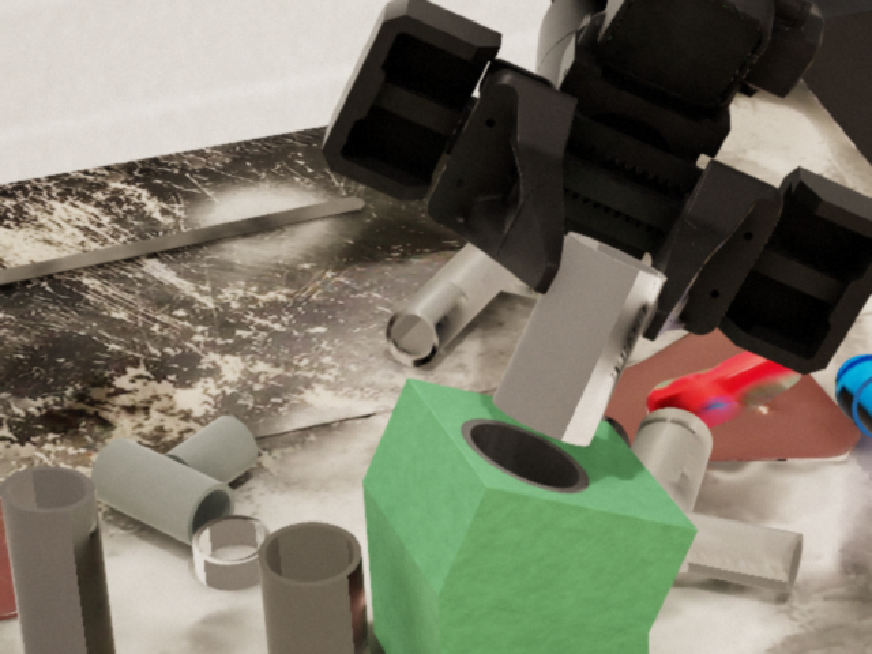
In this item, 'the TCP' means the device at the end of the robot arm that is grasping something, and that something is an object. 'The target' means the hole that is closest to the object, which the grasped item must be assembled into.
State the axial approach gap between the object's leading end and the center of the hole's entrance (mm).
16.0
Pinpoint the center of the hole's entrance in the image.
[525, 455]
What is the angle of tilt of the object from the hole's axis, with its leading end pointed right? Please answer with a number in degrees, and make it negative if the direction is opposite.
0
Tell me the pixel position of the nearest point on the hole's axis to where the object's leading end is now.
[545, 412]
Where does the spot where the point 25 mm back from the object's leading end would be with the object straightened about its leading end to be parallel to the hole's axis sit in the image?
[572, 353]
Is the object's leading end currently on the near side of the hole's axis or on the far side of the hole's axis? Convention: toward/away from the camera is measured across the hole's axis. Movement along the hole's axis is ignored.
near side
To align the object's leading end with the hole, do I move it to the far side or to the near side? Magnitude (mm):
11.1 mm to the far side
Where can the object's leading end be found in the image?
[540, 422]
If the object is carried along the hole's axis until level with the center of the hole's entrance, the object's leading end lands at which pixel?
[521, 466]
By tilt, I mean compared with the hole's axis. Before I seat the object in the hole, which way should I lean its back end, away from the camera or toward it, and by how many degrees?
Toward the camera, by 10 degrees.
